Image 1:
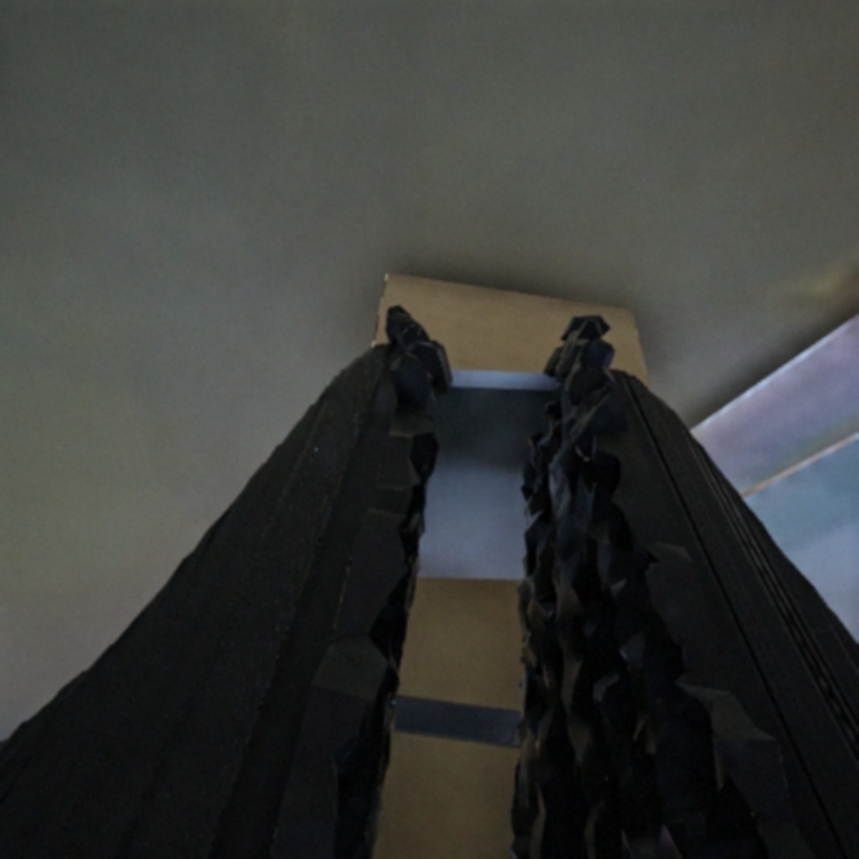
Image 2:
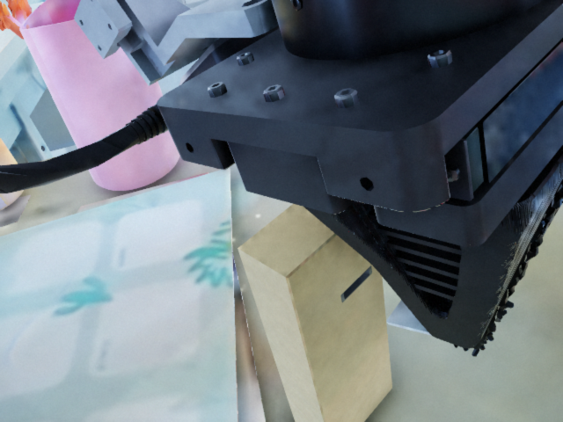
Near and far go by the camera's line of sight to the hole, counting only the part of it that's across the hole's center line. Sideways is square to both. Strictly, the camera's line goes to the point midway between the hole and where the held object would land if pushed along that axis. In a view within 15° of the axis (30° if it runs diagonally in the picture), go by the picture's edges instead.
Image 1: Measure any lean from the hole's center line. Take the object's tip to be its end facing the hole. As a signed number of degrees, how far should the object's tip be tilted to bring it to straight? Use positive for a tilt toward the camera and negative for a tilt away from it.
+20°

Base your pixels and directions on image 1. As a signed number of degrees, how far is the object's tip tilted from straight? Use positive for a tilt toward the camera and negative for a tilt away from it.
-20°

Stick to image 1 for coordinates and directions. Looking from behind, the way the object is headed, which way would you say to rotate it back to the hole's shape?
Clockwise.

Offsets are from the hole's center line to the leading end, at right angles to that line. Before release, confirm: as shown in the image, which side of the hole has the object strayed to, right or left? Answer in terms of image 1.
Left

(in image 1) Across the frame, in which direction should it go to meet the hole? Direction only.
right

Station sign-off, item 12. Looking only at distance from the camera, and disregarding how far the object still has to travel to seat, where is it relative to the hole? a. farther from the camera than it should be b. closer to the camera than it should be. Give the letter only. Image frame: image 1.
a

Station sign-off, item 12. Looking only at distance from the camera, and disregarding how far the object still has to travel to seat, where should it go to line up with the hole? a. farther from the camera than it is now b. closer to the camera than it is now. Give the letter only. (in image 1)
b
